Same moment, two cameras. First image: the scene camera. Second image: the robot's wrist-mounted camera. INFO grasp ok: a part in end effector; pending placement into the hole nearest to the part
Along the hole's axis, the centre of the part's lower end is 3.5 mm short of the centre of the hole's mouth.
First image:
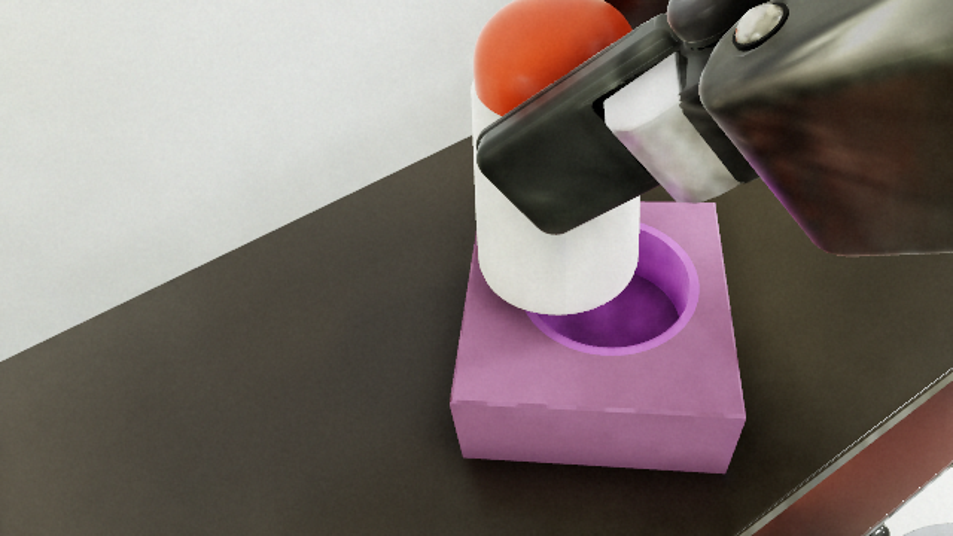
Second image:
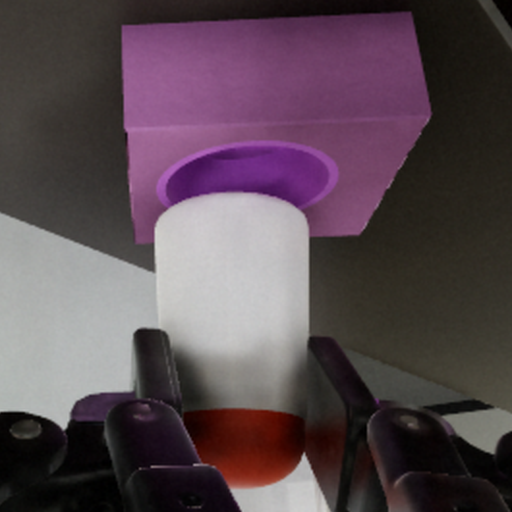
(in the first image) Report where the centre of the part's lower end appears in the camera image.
[557, 259]
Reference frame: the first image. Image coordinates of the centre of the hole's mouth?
[606, 281]
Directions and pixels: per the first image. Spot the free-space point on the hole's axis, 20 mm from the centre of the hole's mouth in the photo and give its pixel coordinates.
[610, 216]
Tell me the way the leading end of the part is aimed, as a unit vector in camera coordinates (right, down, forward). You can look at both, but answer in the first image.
[0.09, 0.69, 0.72]
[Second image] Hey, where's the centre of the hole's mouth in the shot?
[246, 186]
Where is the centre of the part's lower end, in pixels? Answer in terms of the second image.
[230, 221]
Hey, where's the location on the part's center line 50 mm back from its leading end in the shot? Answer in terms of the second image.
[235, 444]
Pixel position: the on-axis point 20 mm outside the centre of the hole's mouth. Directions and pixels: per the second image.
[254, 272]
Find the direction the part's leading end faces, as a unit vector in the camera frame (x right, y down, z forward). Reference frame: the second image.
[0.03, -0.93, 0.37]
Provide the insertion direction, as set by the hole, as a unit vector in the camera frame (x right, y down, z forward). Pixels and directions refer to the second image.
[-0.02, -0.93, 0.37]
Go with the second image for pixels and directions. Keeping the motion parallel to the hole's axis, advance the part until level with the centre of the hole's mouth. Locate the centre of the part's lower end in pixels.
[229, 207]
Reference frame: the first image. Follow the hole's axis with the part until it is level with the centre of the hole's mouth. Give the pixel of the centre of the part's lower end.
[557, 270]
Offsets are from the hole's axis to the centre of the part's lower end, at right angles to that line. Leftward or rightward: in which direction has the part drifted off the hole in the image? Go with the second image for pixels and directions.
Leftward
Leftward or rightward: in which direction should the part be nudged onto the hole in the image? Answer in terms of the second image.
Rightward
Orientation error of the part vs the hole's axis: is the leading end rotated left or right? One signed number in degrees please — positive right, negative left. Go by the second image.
+3.0
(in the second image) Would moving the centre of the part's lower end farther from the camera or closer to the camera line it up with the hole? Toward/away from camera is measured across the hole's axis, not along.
Closer
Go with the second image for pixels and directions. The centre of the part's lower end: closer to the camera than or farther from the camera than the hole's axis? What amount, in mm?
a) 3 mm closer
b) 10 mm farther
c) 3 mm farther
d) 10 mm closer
b
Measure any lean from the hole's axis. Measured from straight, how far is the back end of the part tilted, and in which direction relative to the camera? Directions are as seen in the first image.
3.1°, away from the camera
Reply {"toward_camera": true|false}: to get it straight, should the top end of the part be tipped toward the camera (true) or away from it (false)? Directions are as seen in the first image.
{"toward_camera": true}
